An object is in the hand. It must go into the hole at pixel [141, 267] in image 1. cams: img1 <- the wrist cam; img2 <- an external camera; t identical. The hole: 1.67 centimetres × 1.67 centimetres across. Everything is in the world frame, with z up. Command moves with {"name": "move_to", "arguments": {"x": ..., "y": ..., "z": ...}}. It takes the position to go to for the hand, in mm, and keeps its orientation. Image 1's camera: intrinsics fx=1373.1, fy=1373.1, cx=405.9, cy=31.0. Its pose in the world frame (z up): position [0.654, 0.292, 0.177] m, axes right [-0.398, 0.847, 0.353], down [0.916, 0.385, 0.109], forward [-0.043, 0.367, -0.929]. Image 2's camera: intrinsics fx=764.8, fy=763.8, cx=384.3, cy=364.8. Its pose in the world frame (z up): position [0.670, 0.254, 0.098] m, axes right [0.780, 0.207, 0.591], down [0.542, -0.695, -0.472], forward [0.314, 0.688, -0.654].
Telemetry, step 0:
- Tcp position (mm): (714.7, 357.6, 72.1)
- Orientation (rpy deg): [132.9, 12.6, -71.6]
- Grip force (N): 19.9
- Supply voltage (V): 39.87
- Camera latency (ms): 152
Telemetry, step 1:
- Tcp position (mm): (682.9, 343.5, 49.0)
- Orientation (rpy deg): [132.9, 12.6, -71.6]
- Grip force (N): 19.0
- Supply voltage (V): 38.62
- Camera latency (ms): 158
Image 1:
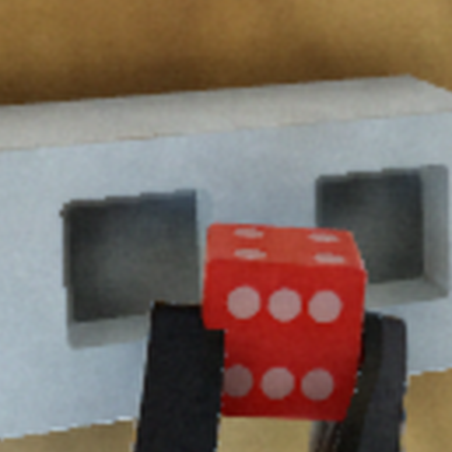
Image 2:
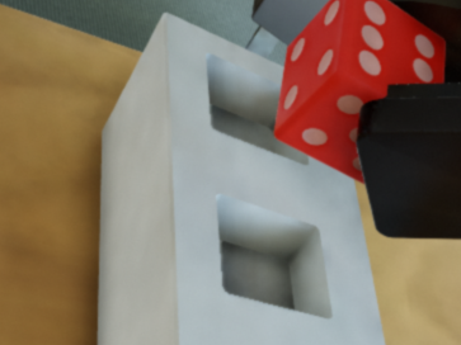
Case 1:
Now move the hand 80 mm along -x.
{"name": "move_to", "arguments": {"x": 602.9, "y": 343.5, "z": 49.0}}
